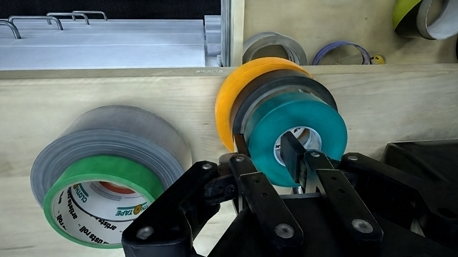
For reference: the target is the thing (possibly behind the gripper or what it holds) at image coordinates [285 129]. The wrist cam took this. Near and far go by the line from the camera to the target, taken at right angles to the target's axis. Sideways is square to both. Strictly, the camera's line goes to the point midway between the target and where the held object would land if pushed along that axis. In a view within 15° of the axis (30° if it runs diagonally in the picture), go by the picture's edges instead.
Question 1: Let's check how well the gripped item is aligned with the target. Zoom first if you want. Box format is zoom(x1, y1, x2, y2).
zoom(180, 60, 360, 240)
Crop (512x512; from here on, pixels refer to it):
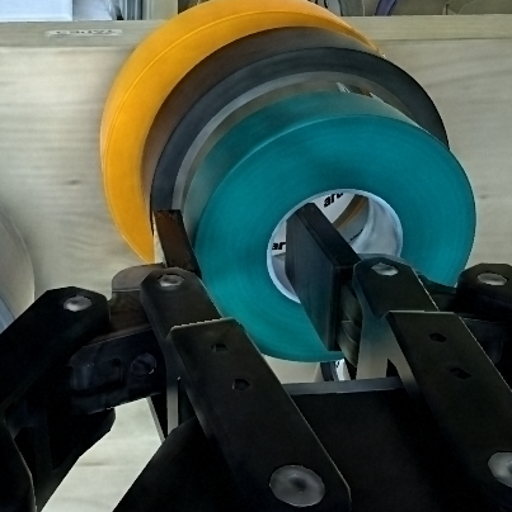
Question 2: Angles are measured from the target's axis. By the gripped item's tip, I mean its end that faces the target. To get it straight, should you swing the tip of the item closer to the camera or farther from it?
closer
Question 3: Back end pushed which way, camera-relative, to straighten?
Away from the camera.
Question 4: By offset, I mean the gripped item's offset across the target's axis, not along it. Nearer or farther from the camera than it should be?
nearer
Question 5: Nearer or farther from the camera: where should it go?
farther
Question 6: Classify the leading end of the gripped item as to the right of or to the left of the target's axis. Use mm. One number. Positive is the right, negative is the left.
0
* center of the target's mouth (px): (300, 198)
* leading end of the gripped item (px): (311, 215)
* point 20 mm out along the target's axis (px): (322, 232)
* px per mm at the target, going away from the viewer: 2.7
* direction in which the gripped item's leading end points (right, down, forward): [-0.06, -0.43, 0.90]
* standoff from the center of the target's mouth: 17 mm
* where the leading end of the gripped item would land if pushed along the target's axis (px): (292, 186)
